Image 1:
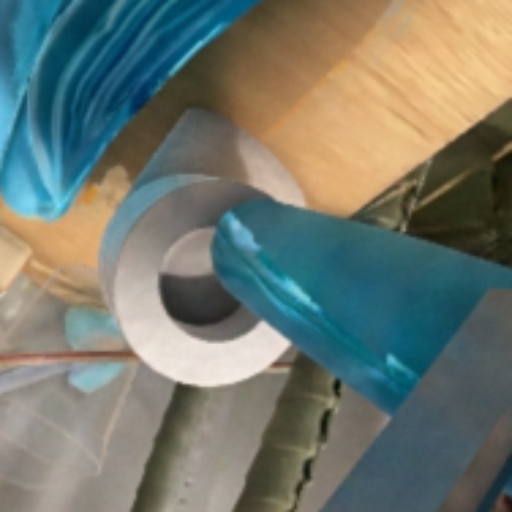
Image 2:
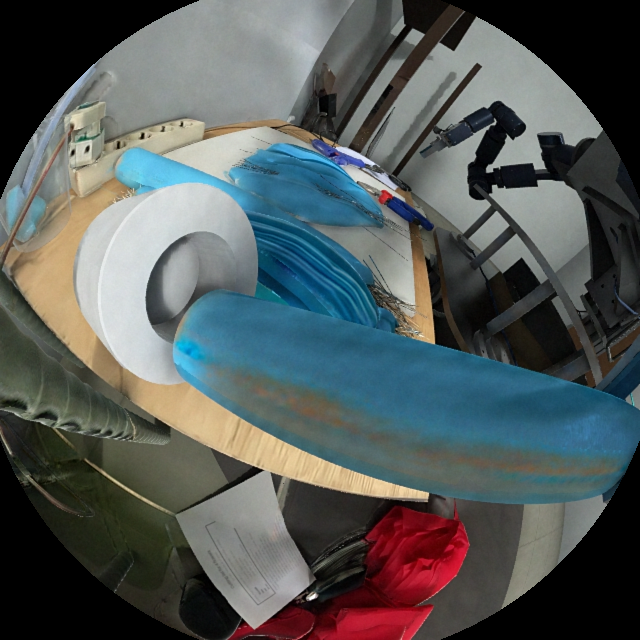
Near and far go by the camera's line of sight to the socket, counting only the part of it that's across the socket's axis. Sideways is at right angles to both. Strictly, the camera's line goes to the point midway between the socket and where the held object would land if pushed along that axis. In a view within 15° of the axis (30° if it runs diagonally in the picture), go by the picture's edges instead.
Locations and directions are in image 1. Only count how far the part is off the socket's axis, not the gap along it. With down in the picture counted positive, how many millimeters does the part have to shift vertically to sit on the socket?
17.2 mm
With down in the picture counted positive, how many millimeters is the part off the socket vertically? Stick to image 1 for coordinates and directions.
-17.2 mm
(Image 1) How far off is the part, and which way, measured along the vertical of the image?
17.2 mm toward the top
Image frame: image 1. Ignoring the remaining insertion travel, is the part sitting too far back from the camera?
Yes.
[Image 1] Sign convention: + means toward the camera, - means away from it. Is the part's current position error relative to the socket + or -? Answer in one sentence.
The error is -.
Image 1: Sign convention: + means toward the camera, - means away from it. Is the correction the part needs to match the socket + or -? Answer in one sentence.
The correction is +.
